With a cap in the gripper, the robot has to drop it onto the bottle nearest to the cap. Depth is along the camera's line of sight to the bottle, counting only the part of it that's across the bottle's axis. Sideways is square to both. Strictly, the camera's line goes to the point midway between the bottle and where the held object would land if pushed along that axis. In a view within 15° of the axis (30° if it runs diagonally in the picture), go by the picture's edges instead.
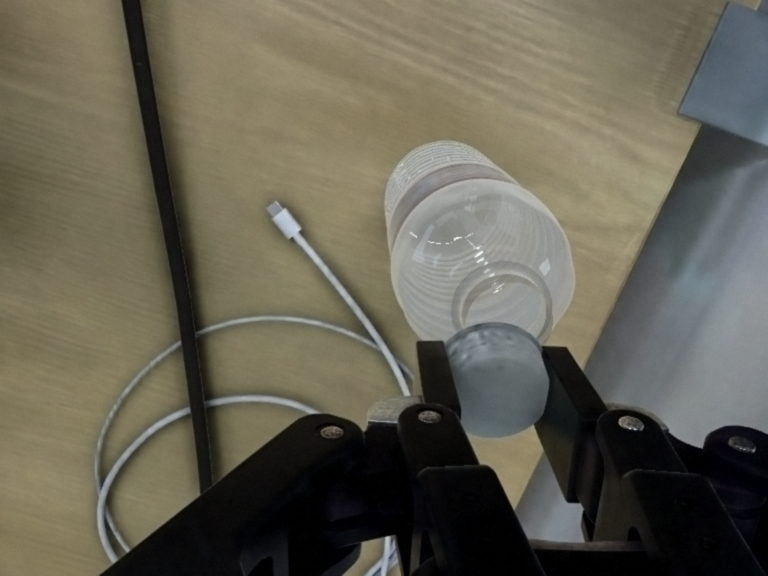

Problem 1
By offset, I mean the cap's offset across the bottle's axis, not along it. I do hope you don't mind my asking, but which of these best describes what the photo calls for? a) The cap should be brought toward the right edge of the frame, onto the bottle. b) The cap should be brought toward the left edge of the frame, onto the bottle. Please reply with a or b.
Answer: a
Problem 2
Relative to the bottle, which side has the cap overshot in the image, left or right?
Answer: Left
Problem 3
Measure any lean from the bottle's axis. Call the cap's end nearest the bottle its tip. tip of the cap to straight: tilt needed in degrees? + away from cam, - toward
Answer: +9°
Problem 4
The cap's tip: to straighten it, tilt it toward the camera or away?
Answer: Away, by 9°.
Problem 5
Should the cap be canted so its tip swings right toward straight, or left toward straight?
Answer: Left
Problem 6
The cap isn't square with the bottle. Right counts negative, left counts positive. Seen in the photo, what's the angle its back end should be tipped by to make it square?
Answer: -5°
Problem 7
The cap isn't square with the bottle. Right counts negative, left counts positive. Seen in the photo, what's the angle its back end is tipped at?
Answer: 5°
